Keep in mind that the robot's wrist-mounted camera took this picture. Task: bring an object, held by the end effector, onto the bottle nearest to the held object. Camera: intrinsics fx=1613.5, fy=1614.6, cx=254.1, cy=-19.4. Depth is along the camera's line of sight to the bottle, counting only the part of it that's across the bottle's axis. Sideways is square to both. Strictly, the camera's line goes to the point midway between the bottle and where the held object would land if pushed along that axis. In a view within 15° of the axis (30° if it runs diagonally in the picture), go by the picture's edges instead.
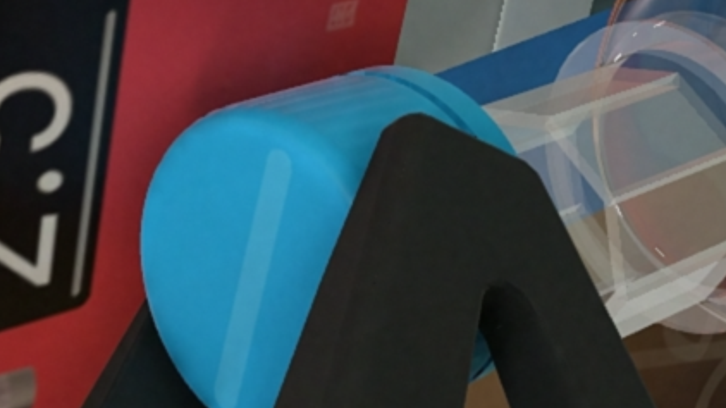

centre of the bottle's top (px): [529, 229]
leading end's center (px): [405, 226]
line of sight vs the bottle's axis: 50°
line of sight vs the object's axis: 41°
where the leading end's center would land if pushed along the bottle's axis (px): [490, 195]

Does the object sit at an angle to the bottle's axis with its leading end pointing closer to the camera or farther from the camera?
farther

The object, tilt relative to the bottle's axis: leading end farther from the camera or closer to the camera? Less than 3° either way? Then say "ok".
farther

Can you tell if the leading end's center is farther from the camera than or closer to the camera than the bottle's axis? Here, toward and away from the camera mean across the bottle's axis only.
farther

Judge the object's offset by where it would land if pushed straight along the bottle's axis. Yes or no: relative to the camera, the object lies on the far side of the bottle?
Yes
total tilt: 13°
